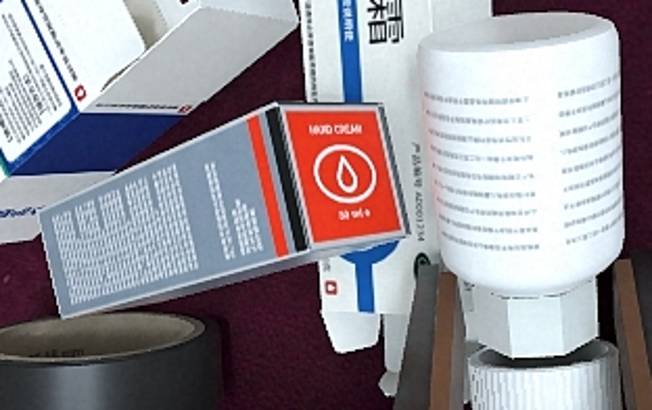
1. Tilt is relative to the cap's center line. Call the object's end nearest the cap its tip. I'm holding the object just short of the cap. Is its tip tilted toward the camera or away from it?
Away from the camera.
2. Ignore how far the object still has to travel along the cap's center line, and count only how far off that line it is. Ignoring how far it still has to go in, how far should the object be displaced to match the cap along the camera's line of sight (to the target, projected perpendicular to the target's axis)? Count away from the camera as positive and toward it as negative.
+4.2 mm
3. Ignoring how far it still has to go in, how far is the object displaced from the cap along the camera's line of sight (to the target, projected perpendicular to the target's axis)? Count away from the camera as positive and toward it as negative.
-4.2 mm
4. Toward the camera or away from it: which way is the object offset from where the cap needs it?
Toward
